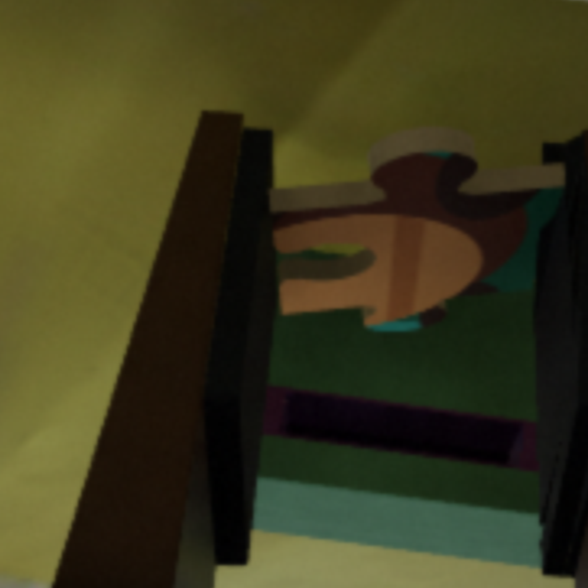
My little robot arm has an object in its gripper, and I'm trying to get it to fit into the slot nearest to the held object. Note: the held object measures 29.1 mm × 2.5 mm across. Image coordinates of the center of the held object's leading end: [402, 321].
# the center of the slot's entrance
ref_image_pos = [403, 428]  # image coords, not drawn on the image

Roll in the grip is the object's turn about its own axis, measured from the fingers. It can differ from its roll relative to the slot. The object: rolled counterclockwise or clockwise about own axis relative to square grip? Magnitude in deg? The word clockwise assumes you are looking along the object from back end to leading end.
9° counterclockwise
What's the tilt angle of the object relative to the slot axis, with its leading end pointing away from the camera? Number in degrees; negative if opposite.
1
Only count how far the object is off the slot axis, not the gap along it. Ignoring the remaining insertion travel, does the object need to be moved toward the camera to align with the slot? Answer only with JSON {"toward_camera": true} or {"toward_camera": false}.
{"toward_camera": true}
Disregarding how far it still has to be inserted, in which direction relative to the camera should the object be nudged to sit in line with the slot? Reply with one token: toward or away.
toward
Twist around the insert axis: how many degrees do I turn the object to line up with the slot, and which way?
14°, clockwise
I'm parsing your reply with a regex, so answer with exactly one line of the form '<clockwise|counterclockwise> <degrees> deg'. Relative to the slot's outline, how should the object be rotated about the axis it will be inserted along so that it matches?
clockwise 14 deg
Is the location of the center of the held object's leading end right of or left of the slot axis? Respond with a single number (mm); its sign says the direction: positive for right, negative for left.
-2.8
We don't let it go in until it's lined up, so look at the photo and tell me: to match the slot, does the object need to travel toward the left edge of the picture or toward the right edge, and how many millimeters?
Toward the right edge, 2.8 mm
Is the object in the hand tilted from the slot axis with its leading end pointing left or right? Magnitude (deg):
1° right
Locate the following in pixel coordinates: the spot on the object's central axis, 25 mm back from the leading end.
[412, 244]
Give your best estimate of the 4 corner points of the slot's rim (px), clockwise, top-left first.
[286, 391], [524, 423], [520, 465], [279, 432]
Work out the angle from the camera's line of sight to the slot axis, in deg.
17
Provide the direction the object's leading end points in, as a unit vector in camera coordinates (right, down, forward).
[-0.08, 0.38, 0.92]
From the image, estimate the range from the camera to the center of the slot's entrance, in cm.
19.3 cm
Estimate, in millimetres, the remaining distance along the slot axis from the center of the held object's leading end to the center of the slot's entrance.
20.7 mm
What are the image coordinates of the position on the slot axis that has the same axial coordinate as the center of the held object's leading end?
[414, 380]
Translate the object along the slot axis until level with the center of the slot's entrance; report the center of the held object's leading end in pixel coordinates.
[392, 374]
